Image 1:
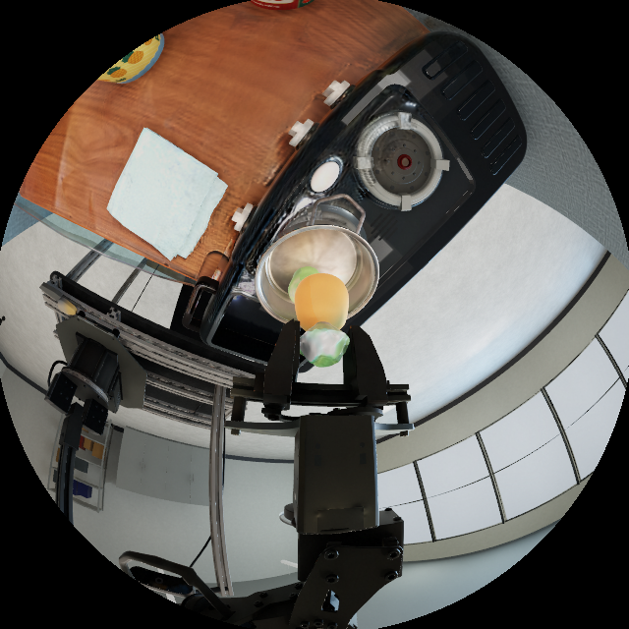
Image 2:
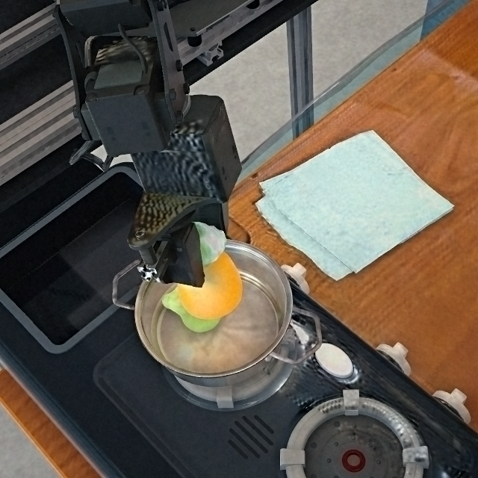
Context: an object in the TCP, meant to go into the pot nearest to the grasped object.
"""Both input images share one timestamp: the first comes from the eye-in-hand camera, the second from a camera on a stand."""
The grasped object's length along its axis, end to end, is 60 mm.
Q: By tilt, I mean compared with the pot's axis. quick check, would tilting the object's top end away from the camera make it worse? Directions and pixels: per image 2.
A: yes
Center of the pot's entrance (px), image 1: (319, 284)
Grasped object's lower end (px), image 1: (321, 291)
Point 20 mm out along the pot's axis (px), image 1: (323, 301)
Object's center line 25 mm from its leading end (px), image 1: (322, 316)
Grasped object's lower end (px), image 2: (212, 297)
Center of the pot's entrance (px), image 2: (212, 304)
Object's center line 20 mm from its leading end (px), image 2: (207, 276)
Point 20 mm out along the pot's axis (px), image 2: (208, 287)
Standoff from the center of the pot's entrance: 9.4 mm
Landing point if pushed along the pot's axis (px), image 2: (214, 304)
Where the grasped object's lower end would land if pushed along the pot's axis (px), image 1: (319, 283)
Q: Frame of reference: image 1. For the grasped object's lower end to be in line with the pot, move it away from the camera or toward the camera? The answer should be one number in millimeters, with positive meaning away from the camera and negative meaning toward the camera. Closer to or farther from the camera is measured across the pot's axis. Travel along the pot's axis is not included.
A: 1.0
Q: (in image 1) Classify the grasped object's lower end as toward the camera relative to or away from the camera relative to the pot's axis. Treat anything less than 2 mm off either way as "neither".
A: neither
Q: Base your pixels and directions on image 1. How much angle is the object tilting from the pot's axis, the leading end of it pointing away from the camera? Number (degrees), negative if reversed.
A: -3
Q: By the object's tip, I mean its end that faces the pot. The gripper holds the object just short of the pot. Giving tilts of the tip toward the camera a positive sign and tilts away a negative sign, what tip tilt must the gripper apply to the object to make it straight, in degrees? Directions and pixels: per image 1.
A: -3°
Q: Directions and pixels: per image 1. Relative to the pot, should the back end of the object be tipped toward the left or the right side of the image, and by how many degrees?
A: Toward the right side, 8 degrees
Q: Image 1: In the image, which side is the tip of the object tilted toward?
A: Right
